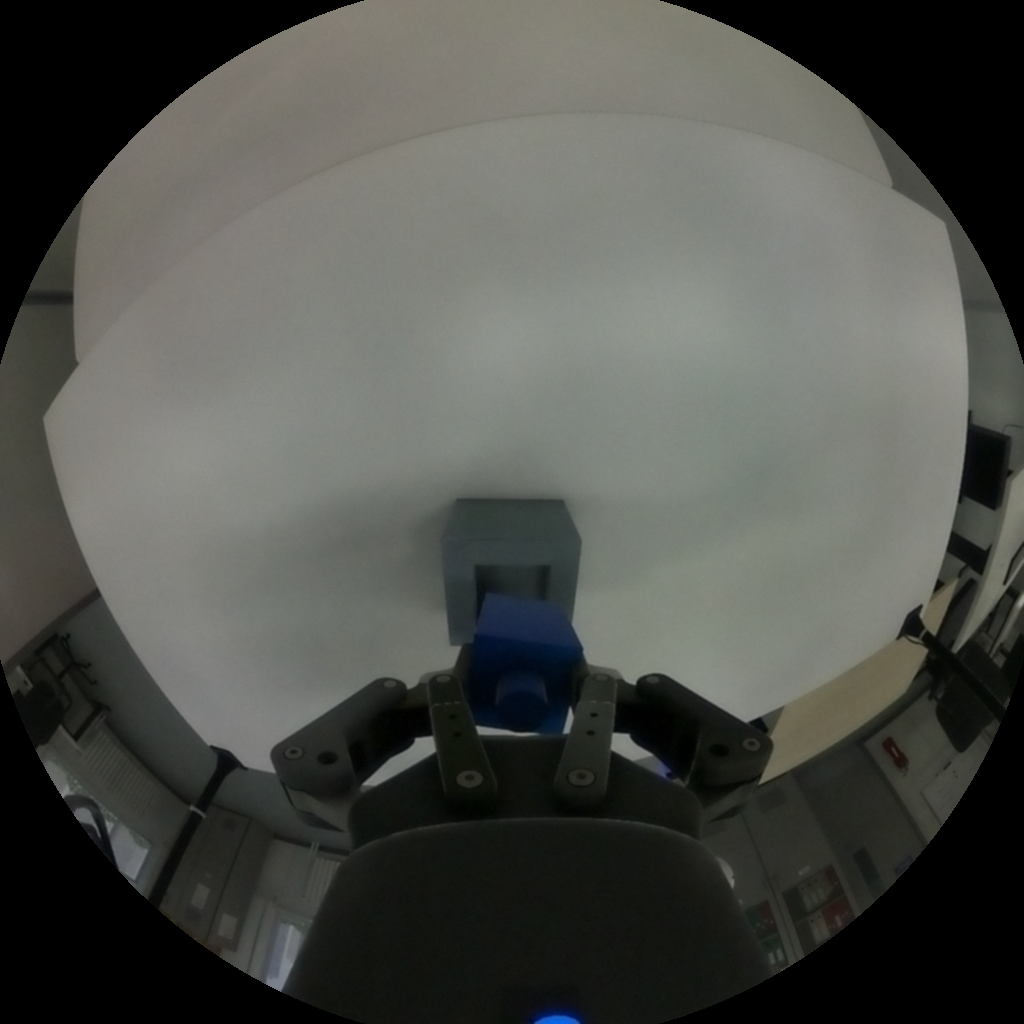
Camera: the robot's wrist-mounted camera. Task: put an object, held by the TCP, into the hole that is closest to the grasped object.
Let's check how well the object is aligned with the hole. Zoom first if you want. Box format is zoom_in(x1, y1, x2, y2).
zoom_in(360, 480, 730, 850)
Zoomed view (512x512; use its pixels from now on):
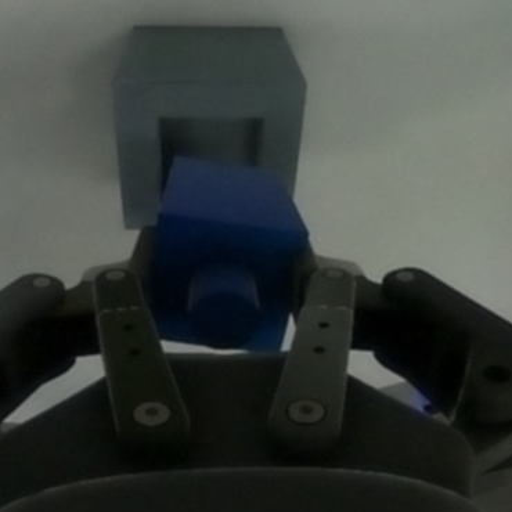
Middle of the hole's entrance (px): (209, 162)
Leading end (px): (219, 212)
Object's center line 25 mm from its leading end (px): (220, 234)
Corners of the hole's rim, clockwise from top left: (156, 116), (264, 117), (257, 202), (159, 202)
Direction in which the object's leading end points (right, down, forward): [0.00, -0.02, 1.00]
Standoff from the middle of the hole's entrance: 39.1 mm
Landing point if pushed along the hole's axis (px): (216, 162)
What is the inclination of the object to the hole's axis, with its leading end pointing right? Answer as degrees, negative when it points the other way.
0
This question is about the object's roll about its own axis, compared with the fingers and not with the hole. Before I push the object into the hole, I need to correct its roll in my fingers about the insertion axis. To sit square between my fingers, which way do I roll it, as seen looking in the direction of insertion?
Counterclockwise
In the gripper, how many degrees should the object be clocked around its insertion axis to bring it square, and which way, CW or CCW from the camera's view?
9° CCW
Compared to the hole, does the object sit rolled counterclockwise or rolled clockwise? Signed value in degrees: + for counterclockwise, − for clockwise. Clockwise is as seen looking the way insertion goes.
-8
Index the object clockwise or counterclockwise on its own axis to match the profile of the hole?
Counterclockwise
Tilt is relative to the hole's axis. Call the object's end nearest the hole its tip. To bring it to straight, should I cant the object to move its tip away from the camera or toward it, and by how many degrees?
Tip toward the camera, 20°
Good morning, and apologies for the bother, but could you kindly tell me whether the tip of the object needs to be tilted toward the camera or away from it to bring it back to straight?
Toward
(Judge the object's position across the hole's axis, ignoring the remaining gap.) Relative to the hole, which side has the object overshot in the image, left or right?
Right
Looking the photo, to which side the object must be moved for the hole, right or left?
Left
